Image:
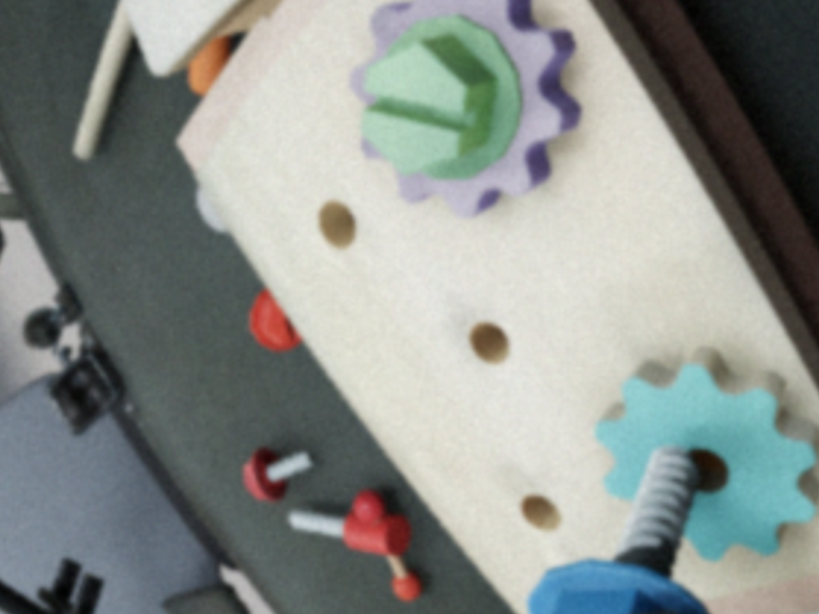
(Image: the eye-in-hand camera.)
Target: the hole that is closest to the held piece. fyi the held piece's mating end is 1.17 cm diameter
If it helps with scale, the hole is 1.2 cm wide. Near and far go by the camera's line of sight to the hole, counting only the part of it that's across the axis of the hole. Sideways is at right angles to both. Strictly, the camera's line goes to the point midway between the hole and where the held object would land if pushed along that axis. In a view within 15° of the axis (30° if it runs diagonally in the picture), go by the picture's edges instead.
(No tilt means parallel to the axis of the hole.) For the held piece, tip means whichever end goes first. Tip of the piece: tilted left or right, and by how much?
Left by 8°

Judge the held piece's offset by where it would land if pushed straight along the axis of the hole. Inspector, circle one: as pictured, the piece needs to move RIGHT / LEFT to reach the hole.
Right

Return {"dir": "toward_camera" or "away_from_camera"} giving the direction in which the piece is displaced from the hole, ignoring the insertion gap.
{"dir": "toward_camera"}
